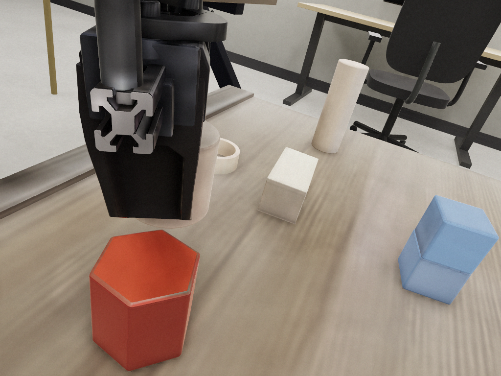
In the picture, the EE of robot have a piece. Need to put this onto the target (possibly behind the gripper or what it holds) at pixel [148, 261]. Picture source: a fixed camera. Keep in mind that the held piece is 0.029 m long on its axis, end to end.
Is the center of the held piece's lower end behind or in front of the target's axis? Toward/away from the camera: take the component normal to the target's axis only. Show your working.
Leading end at (168, 204), target at (148, 261)
Gap along the axis ≈ 26.8 mm
Pushed straight on, it lands at (162, 258)
Its miss has a component of 3.7 px away from the viewer
Scale that way ≈ 1.83 px/mm
Offset = 3.7 / 1.83 = 2.0 mm
Final answer: Behind
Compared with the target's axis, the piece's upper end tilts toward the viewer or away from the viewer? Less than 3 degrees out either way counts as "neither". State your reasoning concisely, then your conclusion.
Leading end at (168, 204)
10 mm back along its center line: (170, 180)
If it were straight, that would be at (170, 180)
The difference has a component of 0.1 px away from the viewer
At about 1.55 px/mm, that's 0.1 / 1.55 = 0.1 mm
Its upper end leans asin(0.1 / 10) = 1° that way, so its leading end points toward the viewer
Final answer: neither
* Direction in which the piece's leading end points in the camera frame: [-0.19, 0.84, 0.51]
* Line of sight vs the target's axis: 45 degrees
